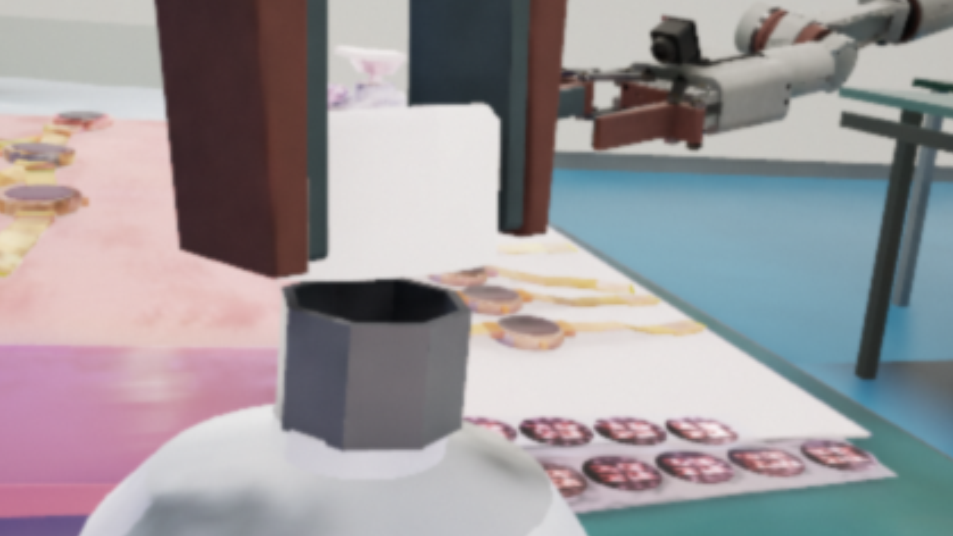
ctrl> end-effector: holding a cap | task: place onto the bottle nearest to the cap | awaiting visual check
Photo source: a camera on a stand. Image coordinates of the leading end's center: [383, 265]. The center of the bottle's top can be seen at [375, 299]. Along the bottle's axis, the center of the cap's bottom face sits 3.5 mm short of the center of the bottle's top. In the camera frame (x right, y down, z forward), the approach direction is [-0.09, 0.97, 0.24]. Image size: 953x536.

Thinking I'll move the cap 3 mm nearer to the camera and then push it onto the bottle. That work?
Not yet. Swing the cap's back end 8° to the right and 8° nearer to the camera, pivoting on its leading end. Then make that move, and guide it straight on.

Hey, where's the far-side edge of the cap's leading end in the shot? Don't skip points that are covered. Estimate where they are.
[385, 254]

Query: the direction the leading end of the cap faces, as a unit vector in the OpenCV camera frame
[0.06, 0.99, 0.11]

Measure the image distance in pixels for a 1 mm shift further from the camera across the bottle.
2.3

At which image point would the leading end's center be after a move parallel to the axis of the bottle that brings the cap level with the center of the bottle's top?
[381, 292]

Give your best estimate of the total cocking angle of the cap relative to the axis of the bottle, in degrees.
11°
